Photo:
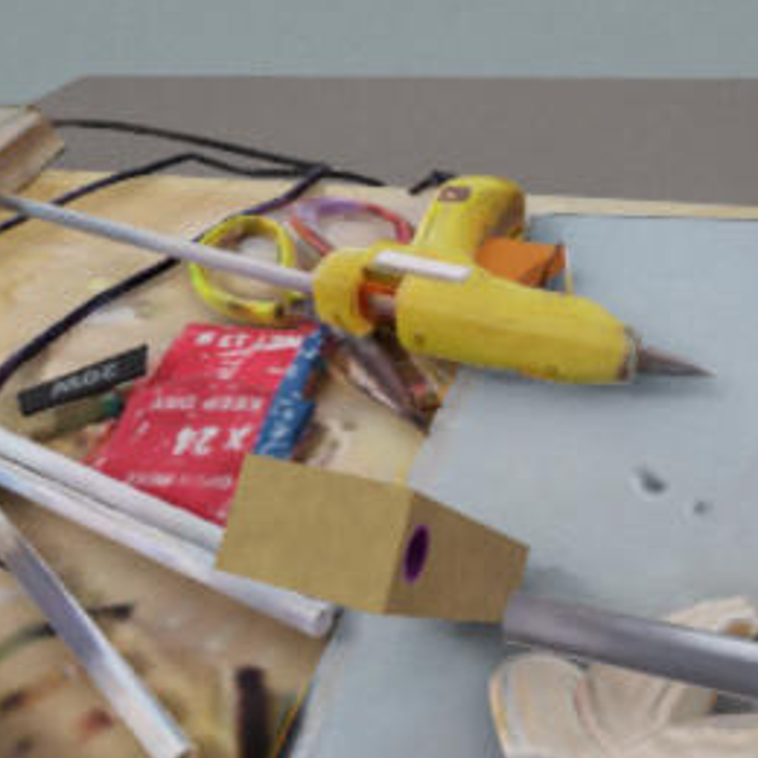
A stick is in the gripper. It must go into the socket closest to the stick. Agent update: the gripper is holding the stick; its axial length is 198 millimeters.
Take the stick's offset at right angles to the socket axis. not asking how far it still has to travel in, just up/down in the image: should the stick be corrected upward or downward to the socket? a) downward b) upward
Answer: b

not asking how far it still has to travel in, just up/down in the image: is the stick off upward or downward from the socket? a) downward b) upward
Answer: a

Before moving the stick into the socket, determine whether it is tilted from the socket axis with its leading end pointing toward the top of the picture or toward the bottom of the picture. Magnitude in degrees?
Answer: 2 deg down

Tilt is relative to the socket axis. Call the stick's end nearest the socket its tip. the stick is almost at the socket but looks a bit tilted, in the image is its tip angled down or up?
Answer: its tip is angled down.

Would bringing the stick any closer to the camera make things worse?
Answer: Yes
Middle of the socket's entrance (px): (416, 553)
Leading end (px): (509, 615)
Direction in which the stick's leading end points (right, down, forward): [-0.91, -0.14, 0.38]
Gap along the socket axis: 1.8 cm
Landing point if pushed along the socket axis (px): (392, 584)
